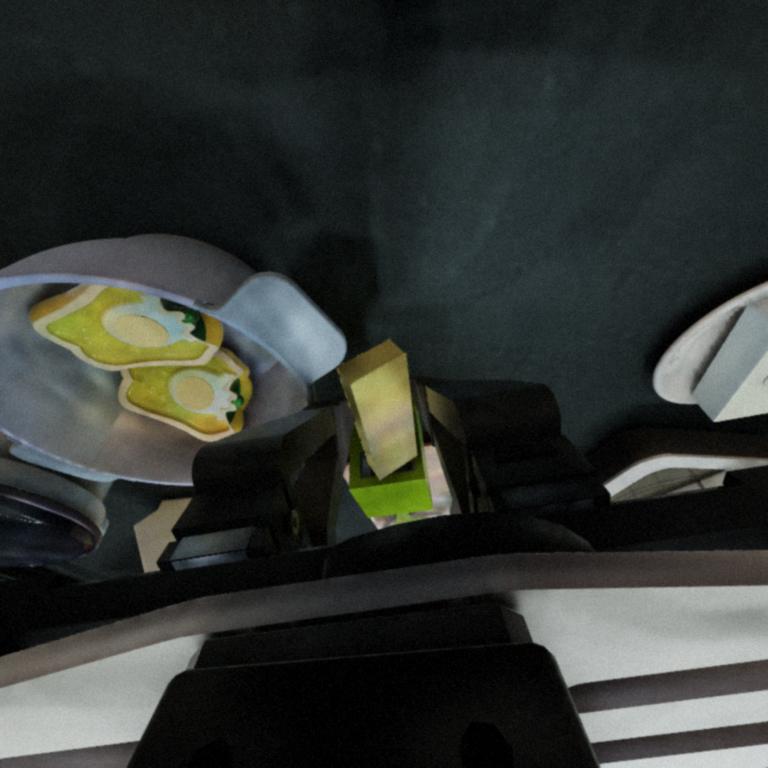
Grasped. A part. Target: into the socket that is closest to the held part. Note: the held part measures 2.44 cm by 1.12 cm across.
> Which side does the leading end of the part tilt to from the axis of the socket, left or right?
left
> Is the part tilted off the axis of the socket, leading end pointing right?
no
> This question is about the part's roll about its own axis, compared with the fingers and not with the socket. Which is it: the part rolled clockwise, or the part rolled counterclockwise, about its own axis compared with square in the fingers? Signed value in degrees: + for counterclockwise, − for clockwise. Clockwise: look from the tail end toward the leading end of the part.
27.8
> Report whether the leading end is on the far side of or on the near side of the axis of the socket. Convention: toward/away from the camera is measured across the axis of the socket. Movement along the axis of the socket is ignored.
near side
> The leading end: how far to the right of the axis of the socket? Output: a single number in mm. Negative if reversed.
3.4
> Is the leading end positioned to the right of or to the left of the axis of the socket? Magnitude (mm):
right, 3.4 mm
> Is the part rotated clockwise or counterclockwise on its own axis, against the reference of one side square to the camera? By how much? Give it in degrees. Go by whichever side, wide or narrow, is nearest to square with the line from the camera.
counterclockwise, 23.0 deg
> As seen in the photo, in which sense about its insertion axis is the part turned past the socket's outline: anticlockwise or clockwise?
anticlockwise
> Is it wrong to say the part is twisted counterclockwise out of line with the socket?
No
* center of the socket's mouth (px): (386, 461)
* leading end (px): (393, 460)
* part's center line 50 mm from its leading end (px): (380, 403)
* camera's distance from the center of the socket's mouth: 19.5 cm
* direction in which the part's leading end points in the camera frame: [0.13, 0.66, 0.74]
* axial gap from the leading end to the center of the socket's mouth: 3.4 mm
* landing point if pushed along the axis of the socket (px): (394, 463)
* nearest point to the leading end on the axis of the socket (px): (385, 458)
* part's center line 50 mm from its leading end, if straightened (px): (371, 406)
